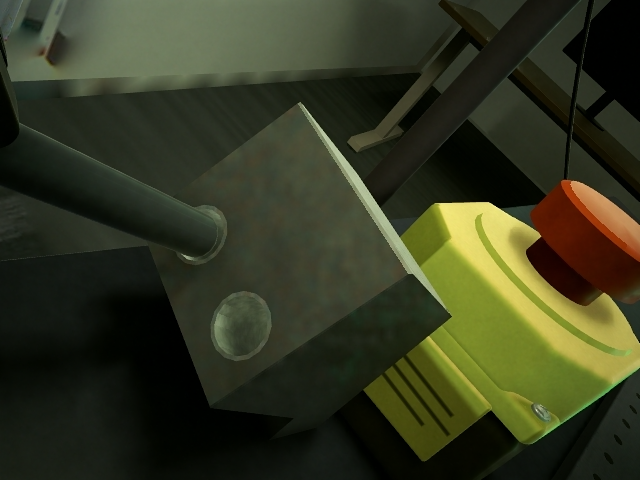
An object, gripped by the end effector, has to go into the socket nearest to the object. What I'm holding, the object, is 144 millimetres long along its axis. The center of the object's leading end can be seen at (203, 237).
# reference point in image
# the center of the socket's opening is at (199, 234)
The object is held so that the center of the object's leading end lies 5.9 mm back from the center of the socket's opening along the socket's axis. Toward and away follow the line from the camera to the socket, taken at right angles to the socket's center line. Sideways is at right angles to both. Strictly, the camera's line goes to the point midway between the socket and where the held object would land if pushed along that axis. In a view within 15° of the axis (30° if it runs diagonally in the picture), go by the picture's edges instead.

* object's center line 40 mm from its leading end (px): (63, 177)
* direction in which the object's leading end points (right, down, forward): [0.47, 0.27, 0.84]
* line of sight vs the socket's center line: 40.4 degrees
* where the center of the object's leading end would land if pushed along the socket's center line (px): (216, 245)

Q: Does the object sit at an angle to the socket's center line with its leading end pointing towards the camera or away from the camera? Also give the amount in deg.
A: towards, 3.3 degrees

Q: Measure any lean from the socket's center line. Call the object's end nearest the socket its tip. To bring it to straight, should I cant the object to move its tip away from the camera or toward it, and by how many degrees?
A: Tip away from the camera, 3.3°

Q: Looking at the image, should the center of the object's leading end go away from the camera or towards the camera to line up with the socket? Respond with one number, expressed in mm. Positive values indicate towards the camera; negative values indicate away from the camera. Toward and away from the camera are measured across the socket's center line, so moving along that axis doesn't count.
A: -6.5

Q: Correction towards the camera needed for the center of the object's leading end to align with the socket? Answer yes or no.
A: no

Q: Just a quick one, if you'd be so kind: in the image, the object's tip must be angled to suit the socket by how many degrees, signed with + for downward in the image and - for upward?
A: +4.6°

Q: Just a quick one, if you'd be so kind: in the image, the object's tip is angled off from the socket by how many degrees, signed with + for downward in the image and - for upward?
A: -4.6°
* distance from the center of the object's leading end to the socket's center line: 6.5 mm
